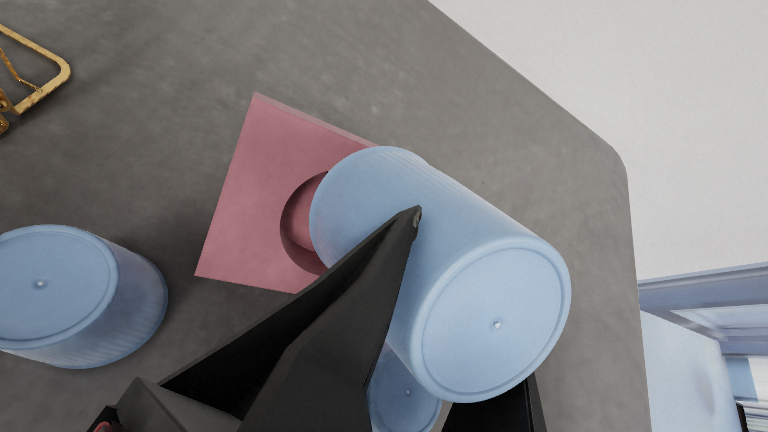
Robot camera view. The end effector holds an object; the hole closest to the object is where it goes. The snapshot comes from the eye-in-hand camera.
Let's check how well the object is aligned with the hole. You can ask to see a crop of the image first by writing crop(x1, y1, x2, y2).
crop(140, 12, 560, 432)
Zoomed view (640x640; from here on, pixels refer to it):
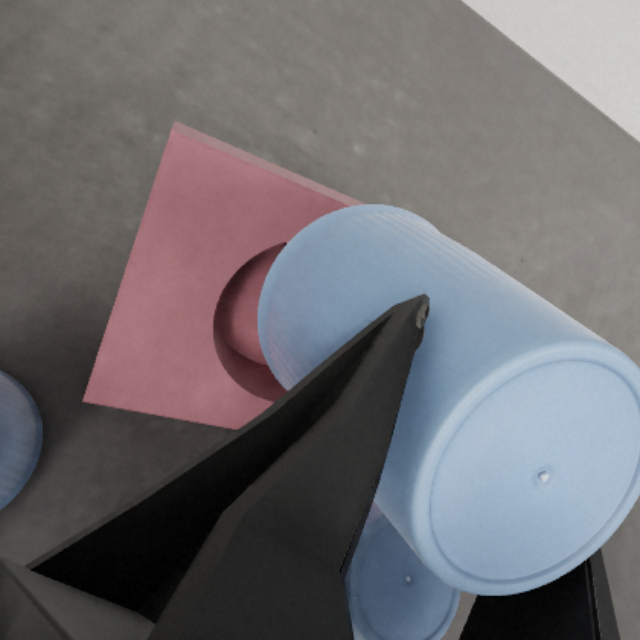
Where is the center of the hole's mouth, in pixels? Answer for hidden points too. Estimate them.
(307, 326)
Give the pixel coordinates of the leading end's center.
(367, 314)
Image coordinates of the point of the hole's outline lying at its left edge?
(213, 340)
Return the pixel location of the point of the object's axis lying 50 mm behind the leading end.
(421, 364)
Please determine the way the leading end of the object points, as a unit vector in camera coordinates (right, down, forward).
[-0.33, -0.29, 0.90]
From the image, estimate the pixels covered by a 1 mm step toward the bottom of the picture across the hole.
1.9
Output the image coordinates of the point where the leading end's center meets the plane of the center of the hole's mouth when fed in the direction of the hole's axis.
(337, 275)
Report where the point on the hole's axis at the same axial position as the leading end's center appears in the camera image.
(331, 374)
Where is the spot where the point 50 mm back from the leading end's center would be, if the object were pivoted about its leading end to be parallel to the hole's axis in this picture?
(418, 379)
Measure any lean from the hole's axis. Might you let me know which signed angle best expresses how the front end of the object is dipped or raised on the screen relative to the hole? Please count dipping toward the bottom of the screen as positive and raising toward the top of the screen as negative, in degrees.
+6°
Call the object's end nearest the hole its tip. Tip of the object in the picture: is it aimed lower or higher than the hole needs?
lower
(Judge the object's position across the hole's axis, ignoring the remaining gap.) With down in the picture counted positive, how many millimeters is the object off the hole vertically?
-24.2 mm
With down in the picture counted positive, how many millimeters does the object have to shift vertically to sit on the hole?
24.2 mm
